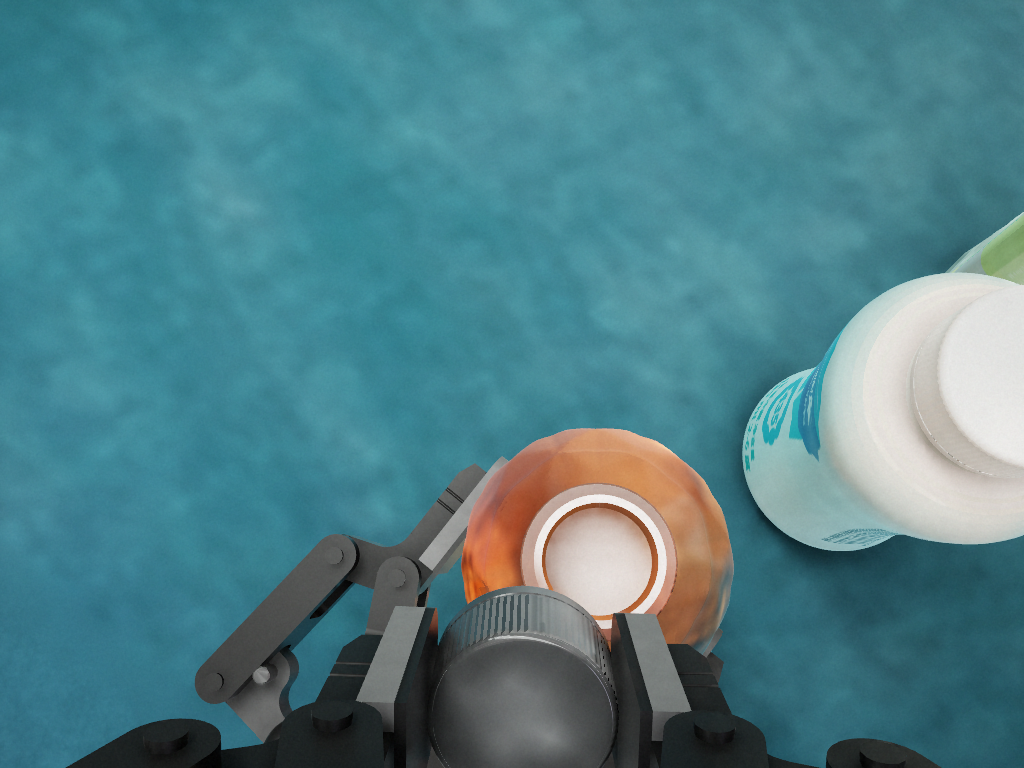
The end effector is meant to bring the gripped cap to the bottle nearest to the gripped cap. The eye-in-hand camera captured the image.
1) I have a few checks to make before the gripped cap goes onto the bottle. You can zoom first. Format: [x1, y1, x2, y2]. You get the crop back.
[330, 258, 840, 768]
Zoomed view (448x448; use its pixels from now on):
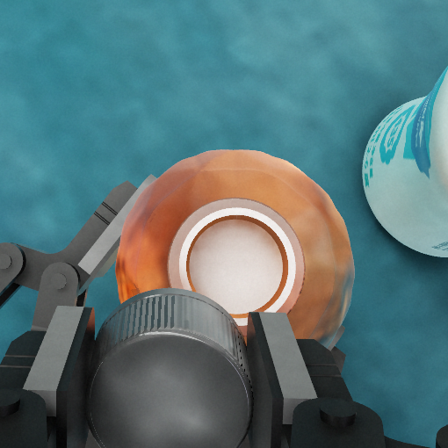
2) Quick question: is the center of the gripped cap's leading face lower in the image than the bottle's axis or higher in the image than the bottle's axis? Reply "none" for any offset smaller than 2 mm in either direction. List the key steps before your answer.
Leading end at (170, 359), bottle at (237, 266)
Gap along the axis ≈ 17.0 mm
Pushed straight on, it lands at (174, 351)
Its miss has a component of 85.4 px down in the image
Scale that way ≈ 4.79 px/mm
Offset = 85.4 / 4.79 = 17.8 mm
Answer: lower
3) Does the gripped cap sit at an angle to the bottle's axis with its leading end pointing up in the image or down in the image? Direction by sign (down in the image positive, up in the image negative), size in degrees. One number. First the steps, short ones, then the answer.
Leading end at (170, 359)
10 mm back along its center line: (169, 387)
If it were straight, that would be at (166, 365)
The difference has a component of 21.9 px down in the image
At about 5.73 px/mm, that's 21.9 / 5.73 = 3.8 mm
Its back end leans asin(3.8 / 10) = 22° that way, so its leading end points up in the image
Answer: -22
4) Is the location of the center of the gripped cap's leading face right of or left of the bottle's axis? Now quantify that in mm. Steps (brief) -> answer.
Leading end at (170, 359), bottle at (237, 266)
Gap along the axis ≈ 17.0 mm
Pushed straight on, it lands at (174, 351)
Its miss has a component of 63.3 px left
Scale that way ≈ 4.68 px/mm
Offset = 63.3 / 4.68 = 13.5 mm
Answer: left, 13.5 mm
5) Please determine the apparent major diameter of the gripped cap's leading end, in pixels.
155 px
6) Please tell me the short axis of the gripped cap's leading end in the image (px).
141 px
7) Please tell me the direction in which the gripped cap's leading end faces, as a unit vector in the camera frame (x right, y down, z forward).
[0.02, -0.21, 0.98]
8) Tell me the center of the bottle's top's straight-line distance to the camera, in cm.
18.6 cm
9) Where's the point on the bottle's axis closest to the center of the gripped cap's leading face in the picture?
(238, 266)
